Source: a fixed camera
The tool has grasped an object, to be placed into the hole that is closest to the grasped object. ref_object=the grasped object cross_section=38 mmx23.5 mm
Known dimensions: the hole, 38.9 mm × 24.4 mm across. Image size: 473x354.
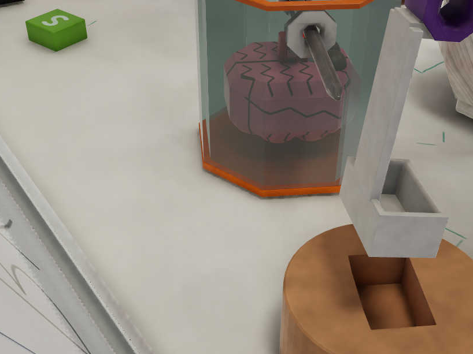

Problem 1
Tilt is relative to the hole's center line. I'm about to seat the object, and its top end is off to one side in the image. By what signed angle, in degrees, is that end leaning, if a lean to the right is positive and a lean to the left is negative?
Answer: 5°
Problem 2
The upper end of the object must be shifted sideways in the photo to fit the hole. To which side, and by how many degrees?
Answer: Left, 5°
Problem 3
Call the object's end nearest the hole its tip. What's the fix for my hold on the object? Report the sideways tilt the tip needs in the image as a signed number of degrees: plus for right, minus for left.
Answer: 5°
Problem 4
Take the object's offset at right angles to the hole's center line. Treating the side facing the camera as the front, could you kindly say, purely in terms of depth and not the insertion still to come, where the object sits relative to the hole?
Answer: In front of it
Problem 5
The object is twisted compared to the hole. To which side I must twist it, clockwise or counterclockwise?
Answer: Clockwise
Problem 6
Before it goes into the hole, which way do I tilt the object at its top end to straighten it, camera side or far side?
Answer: Camera side
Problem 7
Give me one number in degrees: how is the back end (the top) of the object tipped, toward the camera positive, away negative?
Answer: -8°
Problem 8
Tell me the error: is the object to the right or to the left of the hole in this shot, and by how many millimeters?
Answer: To the left, 5.7 millimeters
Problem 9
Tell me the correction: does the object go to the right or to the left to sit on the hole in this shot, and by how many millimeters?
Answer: To the right, 5.7 millimeters
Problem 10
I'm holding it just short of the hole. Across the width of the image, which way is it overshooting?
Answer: To the left.
